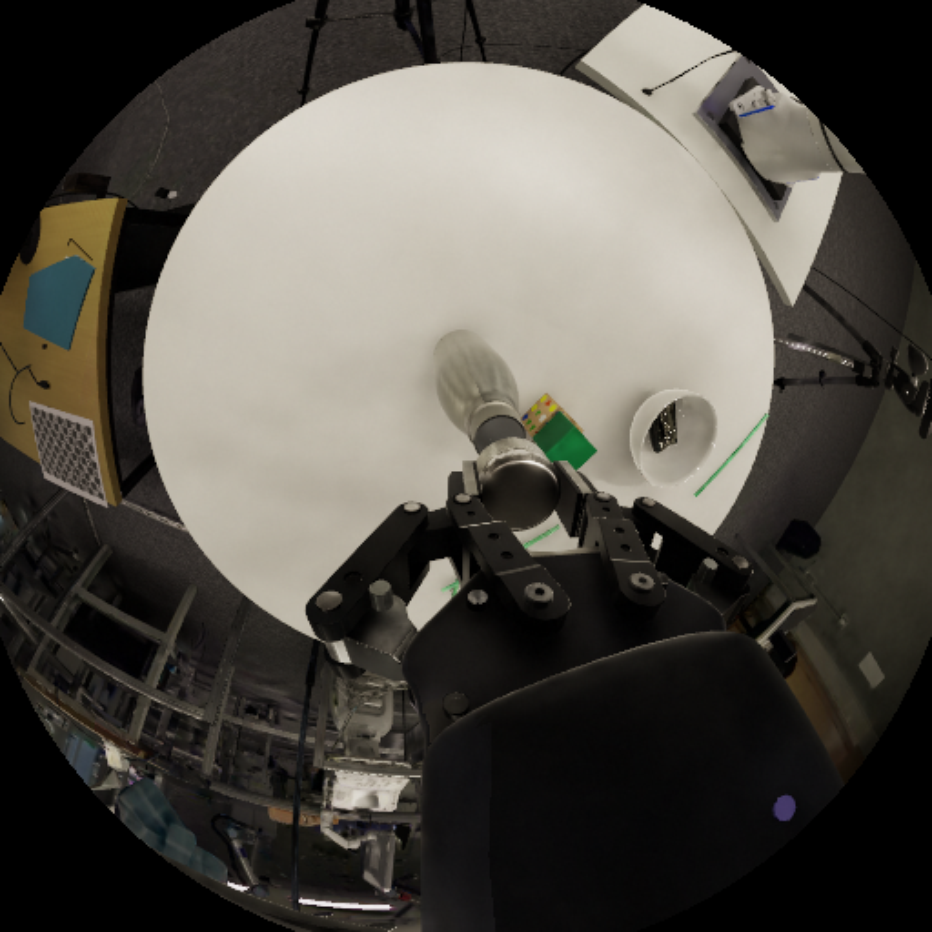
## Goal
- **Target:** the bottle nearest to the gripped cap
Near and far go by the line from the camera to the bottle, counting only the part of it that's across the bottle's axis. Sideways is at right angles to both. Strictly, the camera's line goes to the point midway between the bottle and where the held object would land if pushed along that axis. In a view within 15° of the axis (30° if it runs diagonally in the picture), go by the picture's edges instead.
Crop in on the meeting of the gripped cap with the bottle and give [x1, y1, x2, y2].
[430, 350, 620, 540]
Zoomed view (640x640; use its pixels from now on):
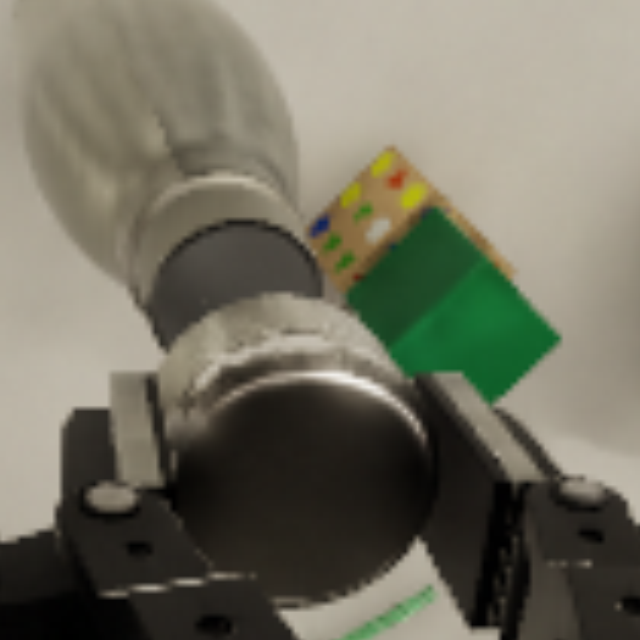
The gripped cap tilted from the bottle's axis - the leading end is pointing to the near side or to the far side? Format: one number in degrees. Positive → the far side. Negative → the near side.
9
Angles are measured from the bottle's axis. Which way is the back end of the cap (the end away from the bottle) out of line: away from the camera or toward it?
Toward it
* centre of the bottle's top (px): [236, 302]
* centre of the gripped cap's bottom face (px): [271, 415]
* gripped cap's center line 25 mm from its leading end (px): [304, 490]
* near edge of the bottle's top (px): [202, 227]
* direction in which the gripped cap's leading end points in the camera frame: [-0.06, -0.37, 0.93]
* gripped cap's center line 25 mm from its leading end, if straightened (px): [313, 512]
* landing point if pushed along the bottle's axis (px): [224, 309]
